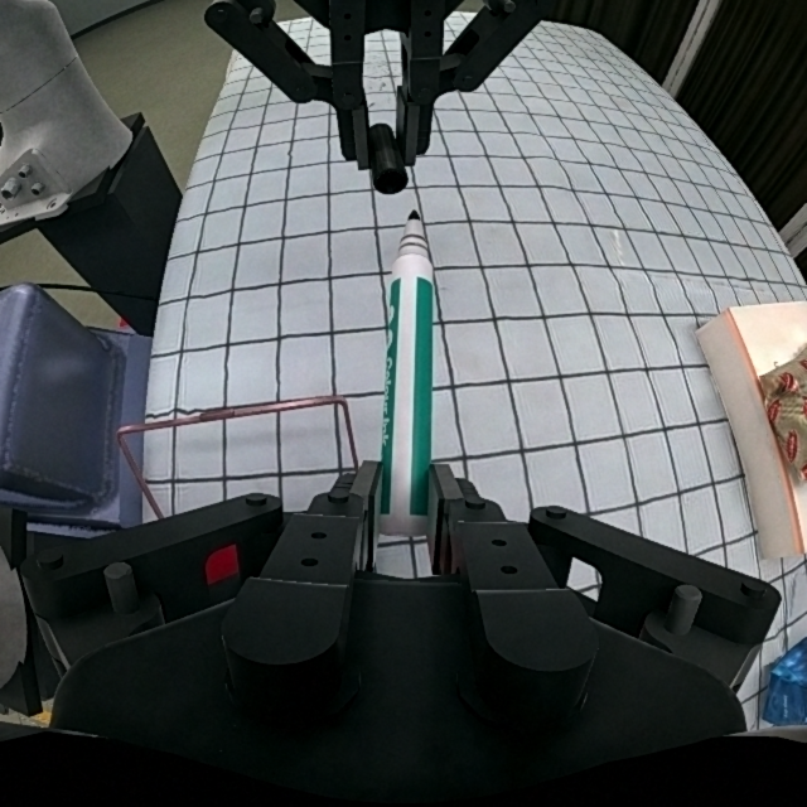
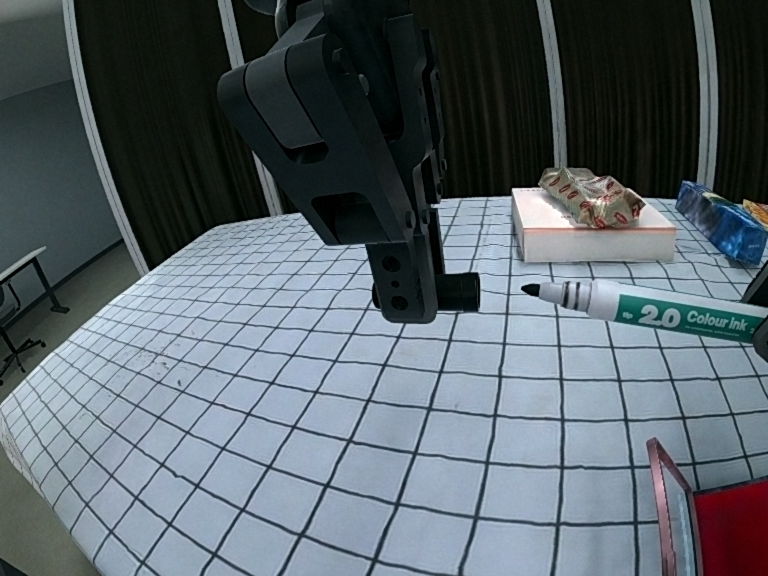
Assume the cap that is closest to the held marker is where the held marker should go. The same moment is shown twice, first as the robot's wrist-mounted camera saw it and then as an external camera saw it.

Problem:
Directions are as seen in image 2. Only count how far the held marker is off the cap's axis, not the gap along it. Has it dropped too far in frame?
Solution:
No
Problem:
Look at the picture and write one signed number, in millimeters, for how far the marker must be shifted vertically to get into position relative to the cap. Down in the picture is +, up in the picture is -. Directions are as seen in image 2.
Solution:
+1.5 mm
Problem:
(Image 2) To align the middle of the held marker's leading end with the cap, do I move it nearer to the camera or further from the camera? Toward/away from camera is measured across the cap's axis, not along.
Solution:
Nearer
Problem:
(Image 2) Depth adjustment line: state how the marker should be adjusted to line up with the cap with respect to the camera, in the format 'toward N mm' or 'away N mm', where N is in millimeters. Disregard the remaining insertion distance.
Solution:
toward 8.4 mm
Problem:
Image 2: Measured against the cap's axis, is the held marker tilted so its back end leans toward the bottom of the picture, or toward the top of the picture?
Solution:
Down
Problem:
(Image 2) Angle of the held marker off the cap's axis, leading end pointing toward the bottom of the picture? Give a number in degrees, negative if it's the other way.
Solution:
-8.8
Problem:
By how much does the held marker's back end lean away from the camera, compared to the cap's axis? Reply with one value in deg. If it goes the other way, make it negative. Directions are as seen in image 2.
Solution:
-7.3
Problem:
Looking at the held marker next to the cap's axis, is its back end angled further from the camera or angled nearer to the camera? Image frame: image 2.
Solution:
Nearer
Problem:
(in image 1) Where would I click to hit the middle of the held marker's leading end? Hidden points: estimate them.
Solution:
(414, 210)
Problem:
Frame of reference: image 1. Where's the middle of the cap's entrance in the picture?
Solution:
(391, 182)
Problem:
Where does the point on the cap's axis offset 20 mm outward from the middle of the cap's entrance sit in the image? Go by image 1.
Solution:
(397, 211)
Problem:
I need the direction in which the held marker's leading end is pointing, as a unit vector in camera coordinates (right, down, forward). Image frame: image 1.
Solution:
[0.04, -0.96, 0.29]
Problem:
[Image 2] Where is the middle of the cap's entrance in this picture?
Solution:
(479, 292)
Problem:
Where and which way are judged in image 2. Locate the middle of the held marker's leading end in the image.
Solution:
(521, 288)
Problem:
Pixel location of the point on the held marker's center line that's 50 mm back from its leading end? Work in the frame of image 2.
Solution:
(635, 305)
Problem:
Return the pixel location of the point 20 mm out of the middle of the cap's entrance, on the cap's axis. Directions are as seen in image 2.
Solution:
(528, 291)
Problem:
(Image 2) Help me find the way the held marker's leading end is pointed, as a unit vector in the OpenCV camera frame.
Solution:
[-0.88, -0.14, 0.46]
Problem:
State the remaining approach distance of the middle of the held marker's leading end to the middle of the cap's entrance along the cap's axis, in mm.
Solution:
17.4 mm
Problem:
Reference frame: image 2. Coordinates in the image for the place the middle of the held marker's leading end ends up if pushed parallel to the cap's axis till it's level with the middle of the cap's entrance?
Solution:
(480, 288)
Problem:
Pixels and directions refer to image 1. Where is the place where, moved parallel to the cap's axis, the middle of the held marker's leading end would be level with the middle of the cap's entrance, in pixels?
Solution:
(408, 186)
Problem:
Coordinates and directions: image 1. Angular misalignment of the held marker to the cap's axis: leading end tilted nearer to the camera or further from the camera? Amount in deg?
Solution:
Nearer, 1.5°
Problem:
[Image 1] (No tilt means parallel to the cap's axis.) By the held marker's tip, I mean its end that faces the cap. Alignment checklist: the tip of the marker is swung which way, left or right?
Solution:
right
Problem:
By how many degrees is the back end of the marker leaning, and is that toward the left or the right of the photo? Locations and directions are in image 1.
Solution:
11.3°, toward the left.
